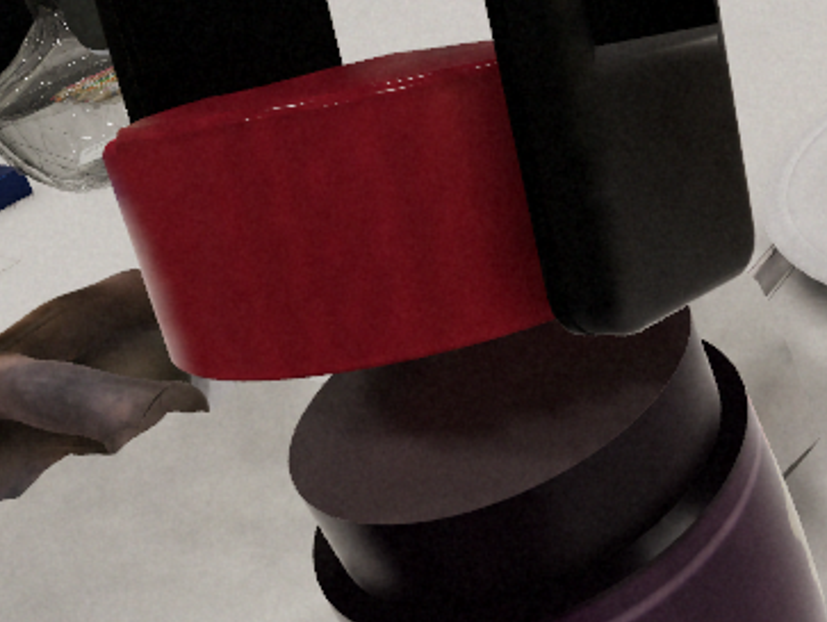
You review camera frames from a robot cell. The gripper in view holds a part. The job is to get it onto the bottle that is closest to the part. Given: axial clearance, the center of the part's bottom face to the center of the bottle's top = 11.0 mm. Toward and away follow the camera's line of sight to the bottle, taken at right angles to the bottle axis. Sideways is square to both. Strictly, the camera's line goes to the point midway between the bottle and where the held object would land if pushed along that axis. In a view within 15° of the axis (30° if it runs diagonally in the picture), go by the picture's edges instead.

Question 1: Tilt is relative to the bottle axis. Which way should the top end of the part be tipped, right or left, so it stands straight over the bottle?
It should be tipped left.
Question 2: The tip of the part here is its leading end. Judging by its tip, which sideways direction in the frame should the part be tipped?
Right
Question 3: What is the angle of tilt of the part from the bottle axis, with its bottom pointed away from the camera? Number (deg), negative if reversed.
-12
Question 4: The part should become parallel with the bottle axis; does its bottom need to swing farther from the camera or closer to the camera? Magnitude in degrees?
12° farther
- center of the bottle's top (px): (491, 371)
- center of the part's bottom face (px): (451, 279)
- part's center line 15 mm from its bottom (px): (410, 127)
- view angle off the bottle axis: 61°
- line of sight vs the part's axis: 78°
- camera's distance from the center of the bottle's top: 11.2 cm
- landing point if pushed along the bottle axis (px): (493, 369)
